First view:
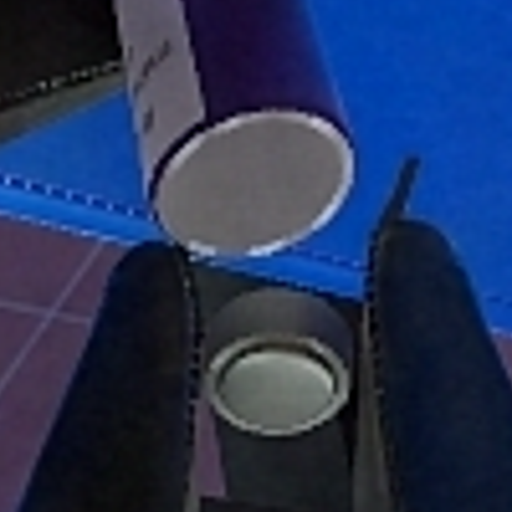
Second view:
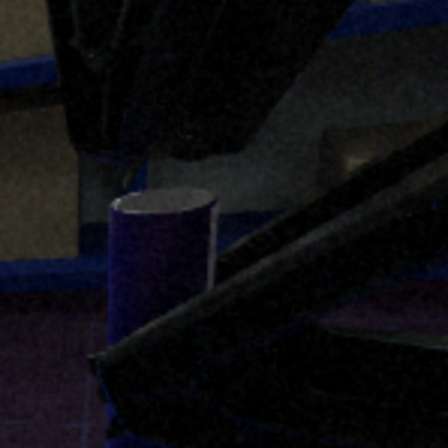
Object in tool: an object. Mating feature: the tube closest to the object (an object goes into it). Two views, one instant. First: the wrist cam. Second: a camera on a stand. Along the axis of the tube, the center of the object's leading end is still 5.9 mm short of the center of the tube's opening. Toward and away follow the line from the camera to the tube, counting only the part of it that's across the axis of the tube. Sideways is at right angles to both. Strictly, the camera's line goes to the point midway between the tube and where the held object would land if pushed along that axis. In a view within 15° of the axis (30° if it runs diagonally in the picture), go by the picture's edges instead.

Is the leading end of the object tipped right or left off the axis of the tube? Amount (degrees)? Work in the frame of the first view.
right, 11 degrees

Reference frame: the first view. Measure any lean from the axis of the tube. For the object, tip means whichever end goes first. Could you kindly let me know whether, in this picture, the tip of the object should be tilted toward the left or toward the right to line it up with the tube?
The tip should be tilted toward the left.

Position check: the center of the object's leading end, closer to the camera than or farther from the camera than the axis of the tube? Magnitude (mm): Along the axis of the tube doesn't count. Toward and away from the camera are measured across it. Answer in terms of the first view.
farther, 6 mm

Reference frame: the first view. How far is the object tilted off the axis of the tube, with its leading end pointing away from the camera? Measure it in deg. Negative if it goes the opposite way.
6

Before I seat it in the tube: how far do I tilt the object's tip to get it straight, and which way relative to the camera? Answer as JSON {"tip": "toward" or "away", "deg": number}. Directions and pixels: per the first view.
{"tip": "toward", "deg": 6}
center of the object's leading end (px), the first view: (277, 339)
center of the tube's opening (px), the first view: (255, 184)
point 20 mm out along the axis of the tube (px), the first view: (327, 509)
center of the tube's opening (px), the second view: (162, 201)
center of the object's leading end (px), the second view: (133, 154)
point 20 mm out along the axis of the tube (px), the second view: (168, 54)
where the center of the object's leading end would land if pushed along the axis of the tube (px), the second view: (132, 194)
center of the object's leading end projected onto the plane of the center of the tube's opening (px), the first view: (260, 254)

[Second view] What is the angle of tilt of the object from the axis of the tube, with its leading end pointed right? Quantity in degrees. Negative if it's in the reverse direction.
-12

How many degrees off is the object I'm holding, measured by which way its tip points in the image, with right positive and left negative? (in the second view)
-12°
